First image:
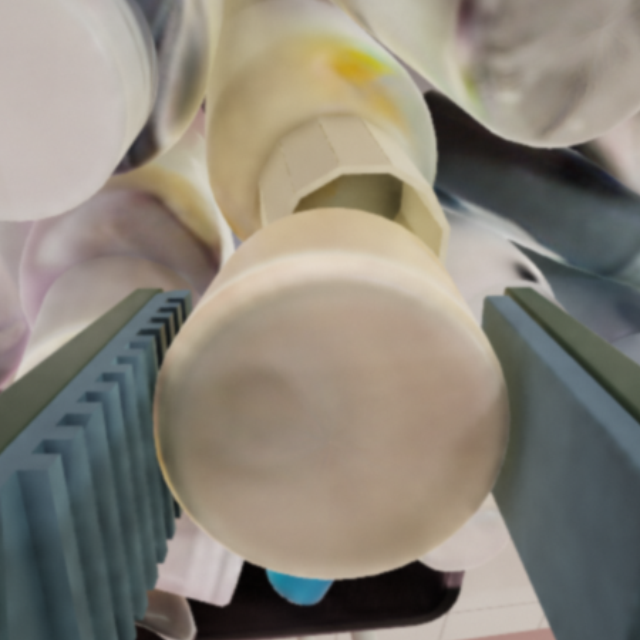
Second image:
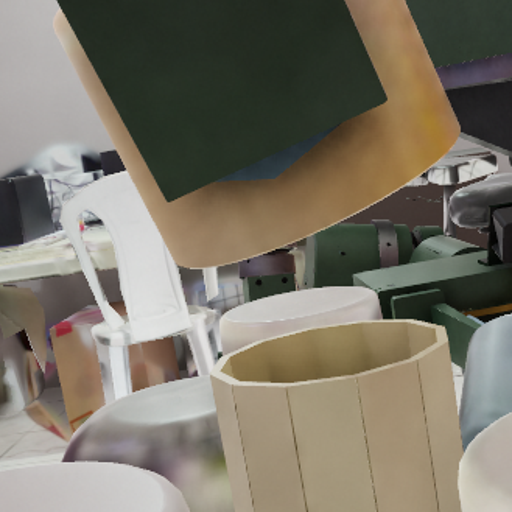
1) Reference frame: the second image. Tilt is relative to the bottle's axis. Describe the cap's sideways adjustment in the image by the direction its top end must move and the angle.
Right, 16°

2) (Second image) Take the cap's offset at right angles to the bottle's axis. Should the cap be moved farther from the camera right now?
Yes

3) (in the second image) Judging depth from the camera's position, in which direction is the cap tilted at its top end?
Toward the camera's position

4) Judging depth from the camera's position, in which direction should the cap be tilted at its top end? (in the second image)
Away from the camera's position

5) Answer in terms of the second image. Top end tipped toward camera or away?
toward

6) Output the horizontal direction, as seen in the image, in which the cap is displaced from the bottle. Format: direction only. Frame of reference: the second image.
right

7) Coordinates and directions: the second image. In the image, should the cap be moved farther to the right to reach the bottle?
No

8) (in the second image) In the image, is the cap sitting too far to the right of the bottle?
Yes
